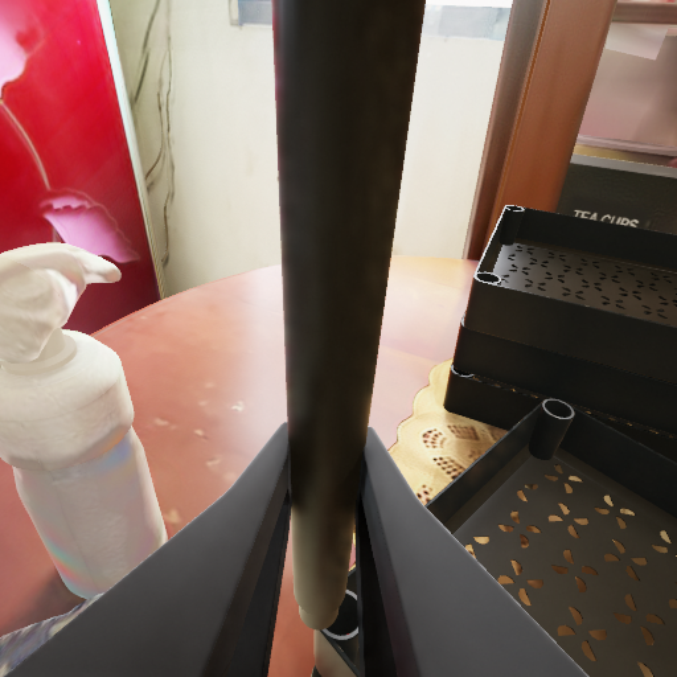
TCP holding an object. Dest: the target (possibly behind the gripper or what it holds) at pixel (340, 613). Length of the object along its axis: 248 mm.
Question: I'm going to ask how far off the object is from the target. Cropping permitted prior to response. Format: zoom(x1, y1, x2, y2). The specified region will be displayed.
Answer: zoom(260, 537, 400, 677)
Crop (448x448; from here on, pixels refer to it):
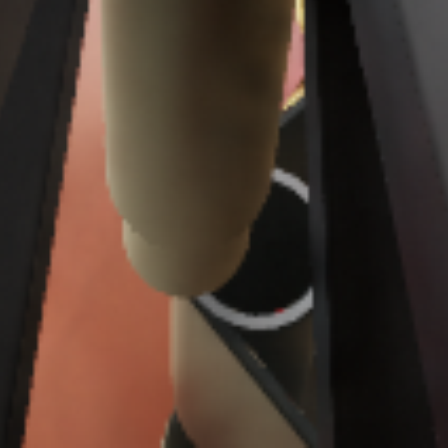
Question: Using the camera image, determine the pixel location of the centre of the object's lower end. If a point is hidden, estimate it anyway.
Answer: (186, 229)
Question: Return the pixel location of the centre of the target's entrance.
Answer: (256, 244)
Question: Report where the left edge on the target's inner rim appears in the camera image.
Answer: (193, 235)
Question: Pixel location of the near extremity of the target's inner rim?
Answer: (250, 313)
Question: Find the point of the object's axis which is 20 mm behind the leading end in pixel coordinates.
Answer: (190, 149)
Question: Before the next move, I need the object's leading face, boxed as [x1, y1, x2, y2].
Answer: [123, 163, 249, 300]
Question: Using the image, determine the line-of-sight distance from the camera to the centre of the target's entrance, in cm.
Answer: 19.0 cm
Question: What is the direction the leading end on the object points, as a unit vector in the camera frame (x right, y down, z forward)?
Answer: [-0.05, 0.77, 0.64]
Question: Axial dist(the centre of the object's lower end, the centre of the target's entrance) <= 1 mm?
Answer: No
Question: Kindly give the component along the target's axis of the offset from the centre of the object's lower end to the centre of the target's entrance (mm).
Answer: 5.7 mm
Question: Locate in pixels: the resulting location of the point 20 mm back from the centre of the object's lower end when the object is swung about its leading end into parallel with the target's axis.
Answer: (194, 127)
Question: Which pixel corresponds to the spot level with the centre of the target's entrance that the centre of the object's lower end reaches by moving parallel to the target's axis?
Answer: (184, 256)
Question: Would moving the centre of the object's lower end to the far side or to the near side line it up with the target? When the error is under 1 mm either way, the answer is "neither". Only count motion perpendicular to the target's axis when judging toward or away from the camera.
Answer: Far side
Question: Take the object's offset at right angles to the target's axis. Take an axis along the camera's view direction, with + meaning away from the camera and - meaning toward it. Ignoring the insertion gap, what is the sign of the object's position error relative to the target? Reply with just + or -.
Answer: -
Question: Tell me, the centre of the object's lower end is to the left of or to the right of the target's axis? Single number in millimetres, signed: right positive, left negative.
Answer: -7.8
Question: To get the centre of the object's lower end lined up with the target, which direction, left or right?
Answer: Right
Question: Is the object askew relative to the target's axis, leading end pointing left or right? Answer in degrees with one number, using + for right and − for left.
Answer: 0
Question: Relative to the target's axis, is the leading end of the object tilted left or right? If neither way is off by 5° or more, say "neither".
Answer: neither
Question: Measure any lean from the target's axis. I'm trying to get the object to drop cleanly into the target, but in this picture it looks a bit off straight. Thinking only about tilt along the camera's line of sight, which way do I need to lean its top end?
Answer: Away from the camera
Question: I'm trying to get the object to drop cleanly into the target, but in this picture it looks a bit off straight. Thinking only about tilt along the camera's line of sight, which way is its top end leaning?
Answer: Toward the camera
